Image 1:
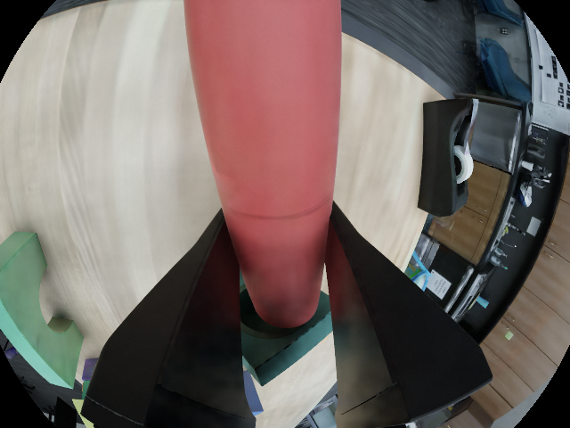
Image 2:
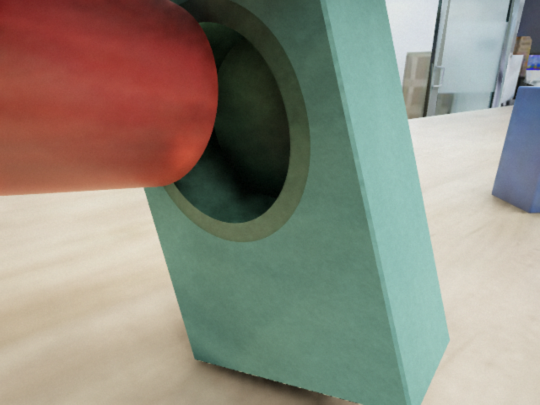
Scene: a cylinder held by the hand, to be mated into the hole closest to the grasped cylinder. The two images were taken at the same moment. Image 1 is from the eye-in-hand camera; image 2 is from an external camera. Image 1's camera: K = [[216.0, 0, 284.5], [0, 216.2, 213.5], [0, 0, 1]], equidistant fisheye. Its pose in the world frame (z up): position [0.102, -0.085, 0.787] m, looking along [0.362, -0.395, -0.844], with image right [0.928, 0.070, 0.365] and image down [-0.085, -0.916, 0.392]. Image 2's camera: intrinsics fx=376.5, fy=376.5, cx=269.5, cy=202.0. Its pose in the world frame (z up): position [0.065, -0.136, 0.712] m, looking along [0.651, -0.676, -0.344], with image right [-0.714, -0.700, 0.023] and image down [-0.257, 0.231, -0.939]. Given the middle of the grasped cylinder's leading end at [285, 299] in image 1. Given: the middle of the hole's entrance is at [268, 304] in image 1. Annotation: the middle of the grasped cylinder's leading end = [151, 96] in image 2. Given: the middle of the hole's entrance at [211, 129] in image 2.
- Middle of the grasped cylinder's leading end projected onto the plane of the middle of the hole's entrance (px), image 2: [182, 94]

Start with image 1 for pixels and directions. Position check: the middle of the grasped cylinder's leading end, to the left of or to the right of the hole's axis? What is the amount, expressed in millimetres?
Right, 10 mm

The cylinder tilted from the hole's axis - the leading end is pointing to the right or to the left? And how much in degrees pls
Right, 1 deg
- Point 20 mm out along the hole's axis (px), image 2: [133, 141]
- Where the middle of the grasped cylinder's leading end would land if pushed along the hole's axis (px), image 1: [286, 308]
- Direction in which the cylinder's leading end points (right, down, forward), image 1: [0.04, 0.77, 0.64]
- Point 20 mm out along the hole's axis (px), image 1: [265, 282]

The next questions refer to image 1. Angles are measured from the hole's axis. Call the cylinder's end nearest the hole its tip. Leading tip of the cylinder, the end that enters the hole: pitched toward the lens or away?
Away

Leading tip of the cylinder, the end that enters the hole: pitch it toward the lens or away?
Toward the lens

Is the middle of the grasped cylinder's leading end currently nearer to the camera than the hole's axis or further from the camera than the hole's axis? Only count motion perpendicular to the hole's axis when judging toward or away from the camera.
Nearer

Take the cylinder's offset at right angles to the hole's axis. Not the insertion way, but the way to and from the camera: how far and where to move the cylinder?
4 mm farther from the camera
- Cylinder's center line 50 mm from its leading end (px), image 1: [280, 242]

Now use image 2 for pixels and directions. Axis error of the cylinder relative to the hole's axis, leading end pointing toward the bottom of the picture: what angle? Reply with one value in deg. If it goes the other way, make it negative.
12

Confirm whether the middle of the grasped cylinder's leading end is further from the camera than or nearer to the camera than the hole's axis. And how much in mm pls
Further, 8 mm

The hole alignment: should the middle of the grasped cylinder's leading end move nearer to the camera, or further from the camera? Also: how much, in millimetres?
Nearer, 8 mm
